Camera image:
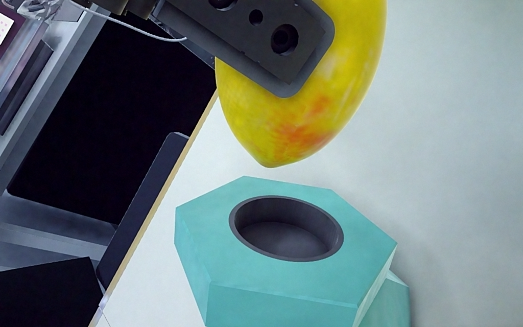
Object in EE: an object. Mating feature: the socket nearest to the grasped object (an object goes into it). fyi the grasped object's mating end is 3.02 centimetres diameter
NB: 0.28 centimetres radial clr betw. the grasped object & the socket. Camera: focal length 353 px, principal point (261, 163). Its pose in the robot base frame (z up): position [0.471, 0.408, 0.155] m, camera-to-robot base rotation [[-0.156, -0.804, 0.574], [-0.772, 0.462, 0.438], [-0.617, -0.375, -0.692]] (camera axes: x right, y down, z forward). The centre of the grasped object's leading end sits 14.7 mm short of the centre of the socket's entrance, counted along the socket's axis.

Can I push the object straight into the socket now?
Not yet. Tilt the object's back end 6 degrees left, pivoting on its leading end. Move the object 10 mm right and 11 mm towards the camera. Then guide it straight in.
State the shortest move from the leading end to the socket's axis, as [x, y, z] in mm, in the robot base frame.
[-12.5, -8.6, 0.2]
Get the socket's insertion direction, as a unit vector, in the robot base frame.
[-0.49, 0.69, -0.53]
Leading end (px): (266, 166)
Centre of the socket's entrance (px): (286, 223)
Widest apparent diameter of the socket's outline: 106 px
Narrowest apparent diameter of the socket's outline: 57 px
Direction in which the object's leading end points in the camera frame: [-0.23, 0.89, 0.39]
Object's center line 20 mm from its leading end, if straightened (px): (275, 112)
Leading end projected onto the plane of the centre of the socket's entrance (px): (261, 202)
